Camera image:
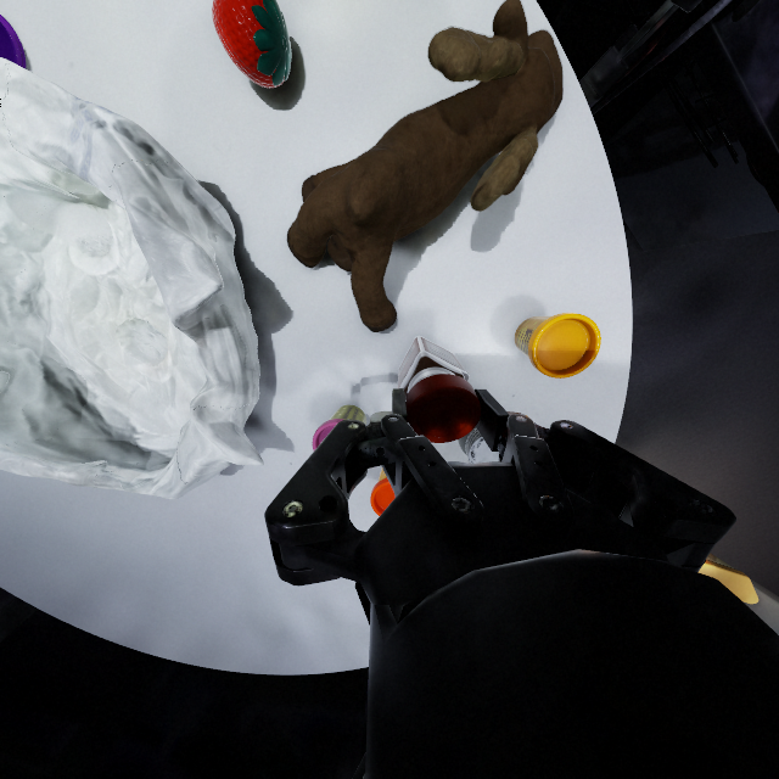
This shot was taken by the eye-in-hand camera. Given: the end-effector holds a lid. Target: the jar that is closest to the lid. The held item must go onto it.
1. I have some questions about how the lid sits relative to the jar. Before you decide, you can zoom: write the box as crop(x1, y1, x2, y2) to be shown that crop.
crop(390, 330, 520, 460)
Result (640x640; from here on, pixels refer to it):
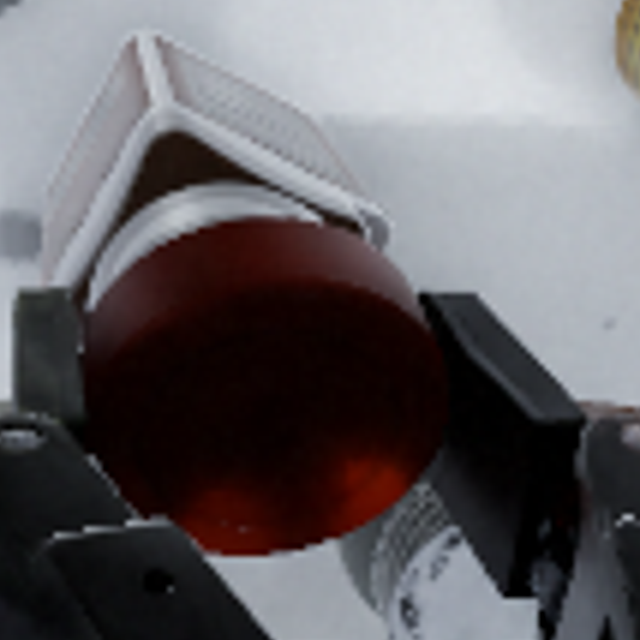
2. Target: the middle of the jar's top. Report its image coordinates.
x=232, y=352
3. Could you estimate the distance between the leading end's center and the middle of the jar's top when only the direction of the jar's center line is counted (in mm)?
7.7 mm
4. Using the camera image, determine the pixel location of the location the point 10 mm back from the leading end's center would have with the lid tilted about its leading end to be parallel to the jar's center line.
x=257, y=394
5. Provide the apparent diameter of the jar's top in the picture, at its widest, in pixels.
290 px
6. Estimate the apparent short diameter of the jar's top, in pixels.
262 px
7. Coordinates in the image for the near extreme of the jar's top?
x=193, y=220
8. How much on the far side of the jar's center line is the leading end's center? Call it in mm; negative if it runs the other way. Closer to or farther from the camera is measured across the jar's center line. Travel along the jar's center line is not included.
-1.6
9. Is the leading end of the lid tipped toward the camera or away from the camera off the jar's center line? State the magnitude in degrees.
Toward, 16°
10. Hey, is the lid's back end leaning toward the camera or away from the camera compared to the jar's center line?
Away
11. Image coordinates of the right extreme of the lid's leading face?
x=422, y=315
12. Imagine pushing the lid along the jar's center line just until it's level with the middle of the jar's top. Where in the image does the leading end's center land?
x=240, y=338
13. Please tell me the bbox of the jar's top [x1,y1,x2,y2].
[89, 214, 377, 479]
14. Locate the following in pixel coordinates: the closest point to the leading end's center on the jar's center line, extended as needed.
x=238, y=375
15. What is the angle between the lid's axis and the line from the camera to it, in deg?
40°
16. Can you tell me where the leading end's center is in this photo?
x=247, y=361
